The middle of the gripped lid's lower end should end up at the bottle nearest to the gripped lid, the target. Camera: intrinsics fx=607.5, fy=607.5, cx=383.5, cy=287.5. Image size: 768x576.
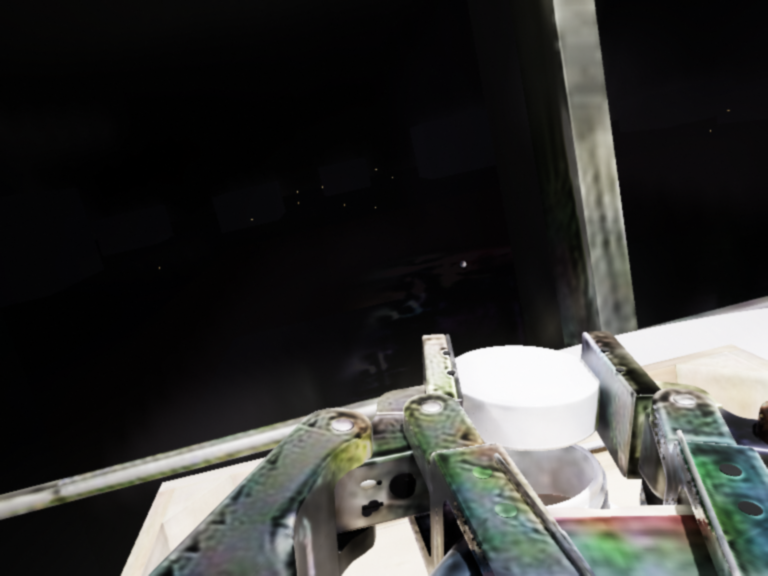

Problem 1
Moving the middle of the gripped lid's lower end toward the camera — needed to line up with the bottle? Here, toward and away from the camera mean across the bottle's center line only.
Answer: yes
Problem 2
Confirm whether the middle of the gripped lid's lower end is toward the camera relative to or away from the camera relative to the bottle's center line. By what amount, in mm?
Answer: away, 3.3 mm
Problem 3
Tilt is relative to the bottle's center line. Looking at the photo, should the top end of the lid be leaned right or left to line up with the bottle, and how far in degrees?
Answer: Left, 9.1°
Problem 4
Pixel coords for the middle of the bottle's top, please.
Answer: [532, 470]
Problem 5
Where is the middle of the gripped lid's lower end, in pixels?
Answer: [520, 412]
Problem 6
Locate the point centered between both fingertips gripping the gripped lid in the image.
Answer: [513, 365]
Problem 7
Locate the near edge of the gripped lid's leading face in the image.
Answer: [526, 451]
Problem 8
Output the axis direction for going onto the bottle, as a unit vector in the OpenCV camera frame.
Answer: [0.20, 0.95, 0.24]
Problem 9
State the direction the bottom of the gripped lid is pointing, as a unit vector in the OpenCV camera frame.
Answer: [0.04, 0.97, 0.26]
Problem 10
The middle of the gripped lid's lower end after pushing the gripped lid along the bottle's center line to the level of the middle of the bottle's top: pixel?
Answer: [528, 463]
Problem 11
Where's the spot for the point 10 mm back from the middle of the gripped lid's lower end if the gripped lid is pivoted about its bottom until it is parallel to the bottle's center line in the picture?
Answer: [514, 378]
